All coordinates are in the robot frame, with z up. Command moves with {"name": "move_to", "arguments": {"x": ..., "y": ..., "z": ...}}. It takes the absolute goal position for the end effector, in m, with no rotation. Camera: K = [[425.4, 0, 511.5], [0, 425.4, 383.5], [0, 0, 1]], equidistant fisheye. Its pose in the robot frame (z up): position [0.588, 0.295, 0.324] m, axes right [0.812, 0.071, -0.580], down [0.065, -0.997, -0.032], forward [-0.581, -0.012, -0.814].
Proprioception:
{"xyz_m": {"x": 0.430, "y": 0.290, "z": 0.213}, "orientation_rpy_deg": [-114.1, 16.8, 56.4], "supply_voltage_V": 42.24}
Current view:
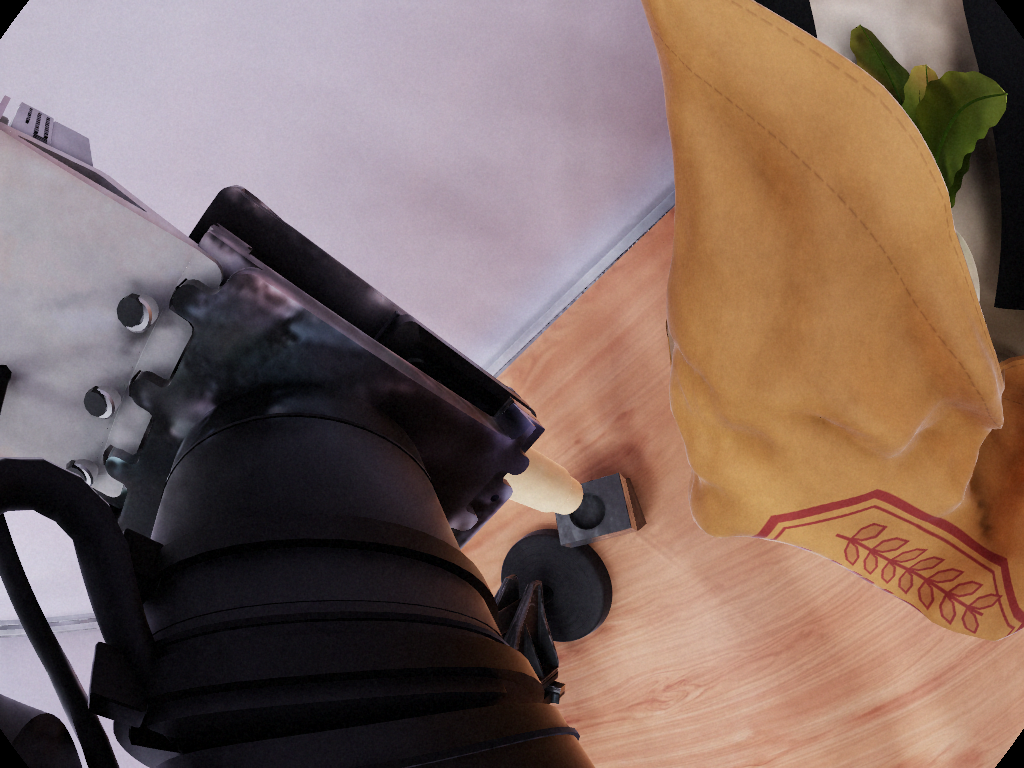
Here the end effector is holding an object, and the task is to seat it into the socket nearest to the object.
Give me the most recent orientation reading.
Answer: [-114.1, 16.8, 56.4]
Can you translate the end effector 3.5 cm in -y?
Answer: {"name": "move_to", "arguments": {"x": 0.430, "y": 0.255, "z": 0.213}}
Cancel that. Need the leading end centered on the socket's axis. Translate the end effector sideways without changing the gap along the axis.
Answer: {"name": "move_to", "arguments": {"x": 0.436, "y": 0.286, "z": 0.214}}
